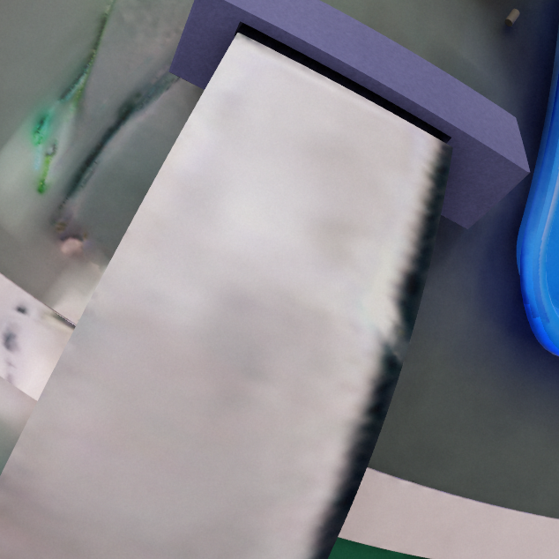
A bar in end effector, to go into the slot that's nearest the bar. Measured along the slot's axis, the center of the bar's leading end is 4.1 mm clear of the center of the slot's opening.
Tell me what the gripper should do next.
Swing the bar's tail end 5° right and 18° toward the camera, pivoting on its leading end. Shift the bar 0.9 mm left. Then guide it straight in.
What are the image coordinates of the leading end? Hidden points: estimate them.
(348, 94)
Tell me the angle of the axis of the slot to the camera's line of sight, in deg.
32
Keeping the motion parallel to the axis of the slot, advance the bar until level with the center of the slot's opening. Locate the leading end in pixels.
(349, 87)
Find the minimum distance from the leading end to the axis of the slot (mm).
0.9
